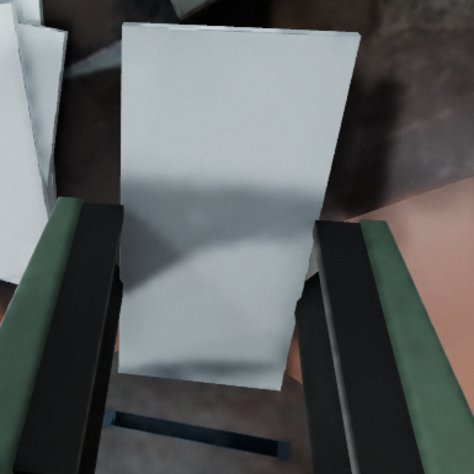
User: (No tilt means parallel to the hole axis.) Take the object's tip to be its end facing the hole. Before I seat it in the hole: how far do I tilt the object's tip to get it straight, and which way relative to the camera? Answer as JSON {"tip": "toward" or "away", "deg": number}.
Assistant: {"tip": "toward", "deg": 8}
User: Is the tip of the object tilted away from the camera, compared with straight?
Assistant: Yes
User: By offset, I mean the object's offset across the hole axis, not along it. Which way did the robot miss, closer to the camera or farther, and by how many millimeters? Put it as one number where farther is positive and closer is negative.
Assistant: +2.3 mm
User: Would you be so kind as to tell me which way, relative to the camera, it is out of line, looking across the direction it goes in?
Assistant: Away from the camera
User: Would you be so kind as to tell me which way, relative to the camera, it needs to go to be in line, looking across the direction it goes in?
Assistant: Toward the camera
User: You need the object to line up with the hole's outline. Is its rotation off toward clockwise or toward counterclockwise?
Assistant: It's off toward counterclockwise.
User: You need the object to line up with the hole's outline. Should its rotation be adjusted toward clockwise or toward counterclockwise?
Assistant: It should be adjusted toward clockwise.
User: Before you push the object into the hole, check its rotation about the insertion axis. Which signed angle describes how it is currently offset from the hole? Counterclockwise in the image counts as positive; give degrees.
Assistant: +6°
